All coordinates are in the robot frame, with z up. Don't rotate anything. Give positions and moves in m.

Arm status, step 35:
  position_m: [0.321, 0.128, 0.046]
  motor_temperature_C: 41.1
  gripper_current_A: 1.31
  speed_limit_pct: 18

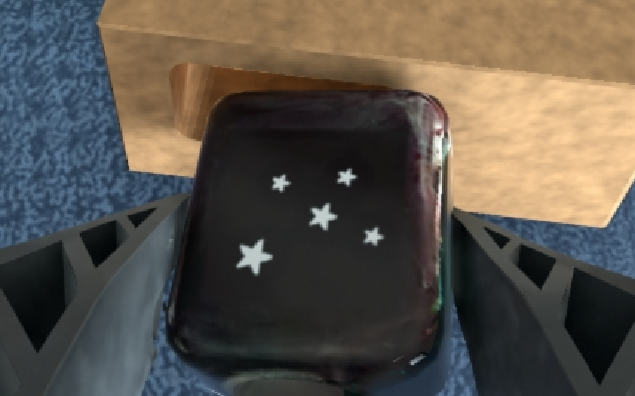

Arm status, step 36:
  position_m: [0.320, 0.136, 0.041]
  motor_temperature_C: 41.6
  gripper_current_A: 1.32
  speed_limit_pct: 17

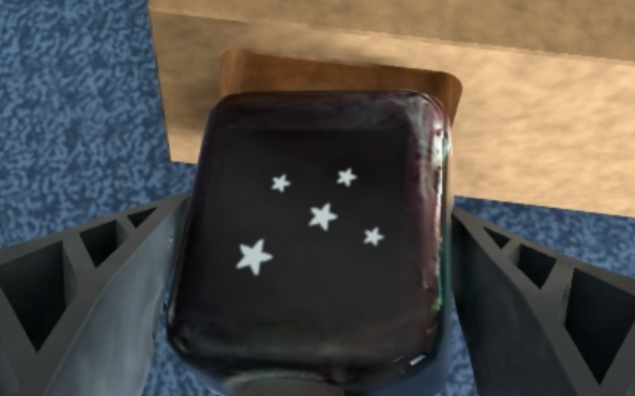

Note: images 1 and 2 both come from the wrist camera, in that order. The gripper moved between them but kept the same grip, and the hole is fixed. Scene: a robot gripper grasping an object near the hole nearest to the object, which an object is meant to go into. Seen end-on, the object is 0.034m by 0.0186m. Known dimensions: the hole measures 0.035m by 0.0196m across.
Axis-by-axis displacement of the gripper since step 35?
[-0.001, 0.008, -0.005]
